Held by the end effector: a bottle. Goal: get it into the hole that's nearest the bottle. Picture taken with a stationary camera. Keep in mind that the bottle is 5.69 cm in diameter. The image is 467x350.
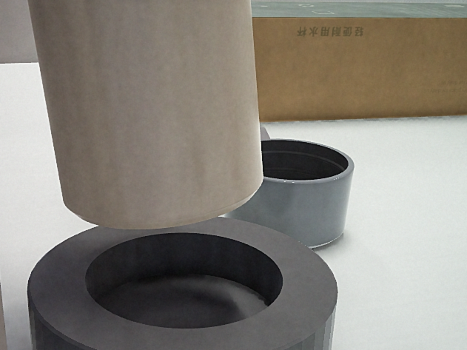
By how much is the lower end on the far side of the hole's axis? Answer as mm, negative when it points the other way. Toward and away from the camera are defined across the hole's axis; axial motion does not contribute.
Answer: 5

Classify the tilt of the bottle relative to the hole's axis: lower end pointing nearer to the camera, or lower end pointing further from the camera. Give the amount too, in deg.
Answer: 3 degrees nearer

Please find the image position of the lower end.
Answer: (165, 194)

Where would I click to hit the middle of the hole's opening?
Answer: (184, 274)

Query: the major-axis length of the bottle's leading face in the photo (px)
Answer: 191

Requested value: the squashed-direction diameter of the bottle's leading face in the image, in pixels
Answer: 63

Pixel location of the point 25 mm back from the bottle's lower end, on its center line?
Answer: (154, 109)

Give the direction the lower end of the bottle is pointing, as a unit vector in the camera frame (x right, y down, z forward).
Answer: [0.08, 0.93, 0.36]

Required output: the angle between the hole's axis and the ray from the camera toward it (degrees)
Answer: 61

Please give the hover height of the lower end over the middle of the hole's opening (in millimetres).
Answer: 24

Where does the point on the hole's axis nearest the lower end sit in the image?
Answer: (186, 201)

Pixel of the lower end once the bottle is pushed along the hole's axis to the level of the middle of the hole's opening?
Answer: (164, 266)
